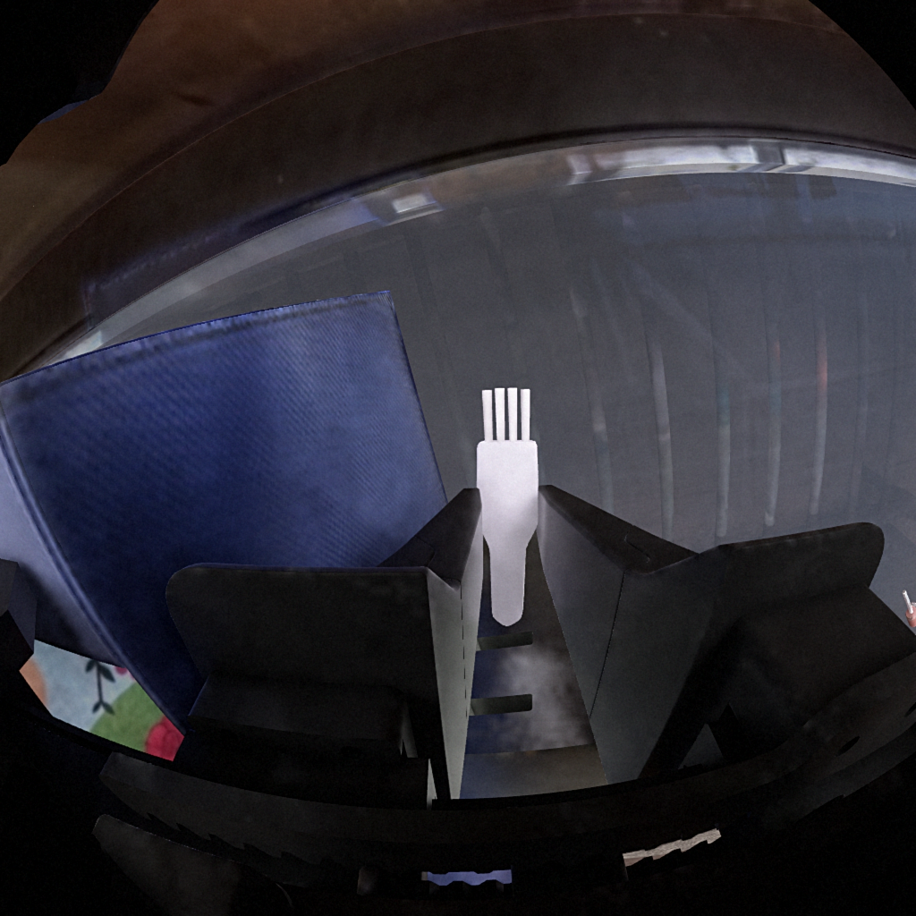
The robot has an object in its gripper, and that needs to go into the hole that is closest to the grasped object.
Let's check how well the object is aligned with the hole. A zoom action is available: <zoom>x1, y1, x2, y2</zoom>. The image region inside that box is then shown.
<zoom>380, 440, 640, 700</zoom>
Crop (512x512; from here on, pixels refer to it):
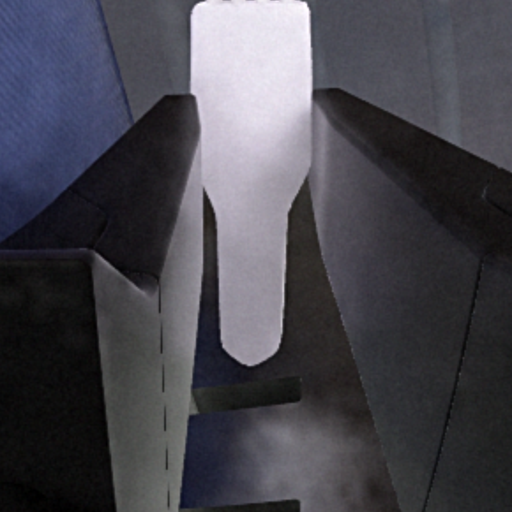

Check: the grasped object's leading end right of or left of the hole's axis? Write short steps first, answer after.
Leading end at [251, 360], hole at [243, 395]
Gap along the axis ≈ 6.7 mm
Pushed straight in, it lands at [260, 393]
Its miss has a component of 16.7 px right
Scale that way ≈ 7.03 px/mm
Offset = 16.7 / 7.03 = 2.4 mm
So: right

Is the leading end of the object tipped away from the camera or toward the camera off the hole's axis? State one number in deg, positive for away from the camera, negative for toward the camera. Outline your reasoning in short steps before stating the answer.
If it were straight, the object would be seen about 48° from end-on
It's seen about 60° from end-on
Its tail end leans 60 - 48 = 12° away from the camera, so its leading end points toward the camera
So: -12

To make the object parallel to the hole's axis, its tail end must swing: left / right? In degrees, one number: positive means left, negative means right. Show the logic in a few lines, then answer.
Leading end at [251, 360]
30 mm back along its center line: [252, 154]
If it were straight, that would be at [201, 181]
The difference has a component of 58.3 px right
At about 8.06 px/mm, that's 58.3 / 8.06 = 7.2 mm
Its tail end leans asin(7.2 / 30) = 14° that way, so its leading end points left
So: 14

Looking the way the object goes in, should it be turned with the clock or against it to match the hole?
Against it

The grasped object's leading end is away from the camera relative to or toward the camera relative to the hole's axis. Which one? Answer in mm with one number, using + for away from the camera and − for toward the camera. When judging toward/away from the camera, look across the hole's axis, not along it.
-0.4

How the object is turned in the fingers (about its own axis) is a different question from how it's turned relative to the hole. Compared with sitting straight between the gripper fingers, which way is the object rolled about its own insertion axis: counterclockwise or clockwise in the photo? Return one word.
clockwise

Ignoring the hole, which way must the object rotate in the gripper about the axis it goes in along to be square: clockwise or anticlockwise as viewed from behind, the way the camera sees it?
anticlockwise
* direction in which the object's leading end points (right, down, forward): [0.03, 0.99, 0.14]
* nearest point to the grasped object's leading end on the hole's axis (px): [234, 362]
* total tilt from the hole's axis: 18°
